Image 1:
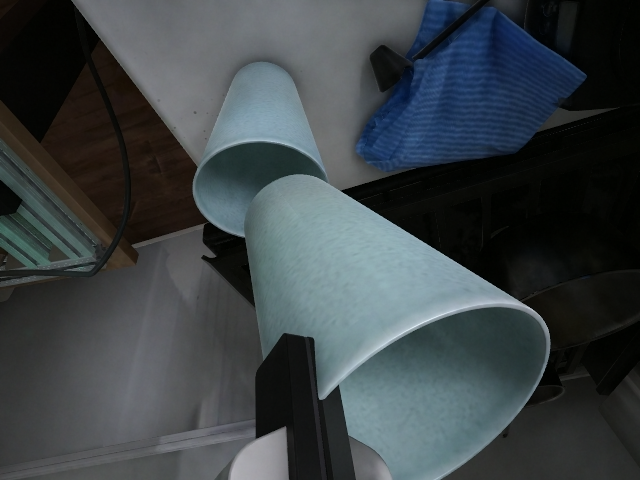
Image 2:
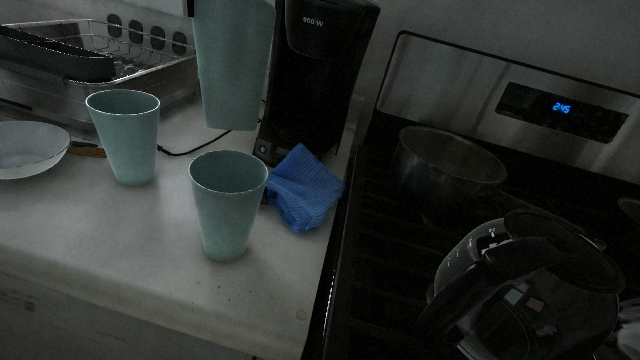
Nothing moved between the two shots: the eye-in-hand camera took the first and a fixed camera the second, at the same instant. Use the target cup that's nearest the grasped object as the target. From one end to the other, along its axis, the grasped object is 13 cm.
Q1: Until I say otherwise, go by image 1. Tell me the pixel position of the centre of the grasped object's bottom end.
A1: (293, 220)
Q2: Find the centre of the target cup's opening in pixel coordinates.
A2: (263, 196)
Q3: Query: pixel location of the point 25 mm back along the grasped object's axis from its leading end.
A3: (308, 242)
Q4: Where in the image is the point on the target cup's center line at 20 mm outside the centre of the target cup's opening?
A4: (262, 219)
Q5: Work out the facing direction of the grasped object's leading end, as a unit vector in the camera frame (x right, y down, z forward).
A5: [-0.36, -0.50, 0.79]
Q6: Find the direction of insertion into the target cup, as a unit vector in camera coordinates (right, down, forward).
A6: [-0.09, -0.77, 0.63]
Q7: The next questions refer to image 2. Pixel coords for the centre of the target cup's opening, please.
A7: (230, 169)
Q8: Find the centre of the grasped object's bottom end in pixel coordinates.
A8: (231, 128)
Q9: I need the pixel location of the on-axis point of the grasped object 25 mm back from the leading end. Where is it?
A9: (232, 106)
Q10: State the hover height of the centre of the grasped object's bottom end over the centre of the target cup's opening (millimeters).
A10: 39.1
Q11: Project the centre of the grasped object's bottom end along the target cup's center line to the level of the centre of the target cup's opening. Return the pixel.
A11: (229, 157)
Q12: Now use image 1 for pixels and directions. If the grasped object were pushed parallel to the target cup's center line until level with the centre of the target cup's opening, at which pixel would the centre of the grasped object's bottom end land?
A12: (290, 174)
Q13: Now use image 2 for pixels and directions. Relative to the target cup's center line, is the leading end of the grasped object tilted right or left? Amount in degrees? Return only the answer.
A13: 2° right
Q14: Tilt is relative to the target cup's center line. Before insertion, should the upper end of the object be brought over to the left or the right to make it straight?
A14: right
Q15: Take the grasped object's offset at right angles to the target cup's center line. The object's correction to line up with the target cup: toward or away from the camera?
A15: Toward
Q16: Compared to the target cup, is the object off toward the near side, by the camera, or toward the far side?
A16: Toward the far side, 26.3 mm.
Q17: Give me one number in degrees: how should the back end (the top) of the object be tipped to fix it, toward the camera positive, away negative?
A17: +24°
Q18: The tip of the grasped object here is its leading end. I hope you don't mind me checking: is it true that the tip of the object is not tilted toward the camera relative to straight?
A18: No
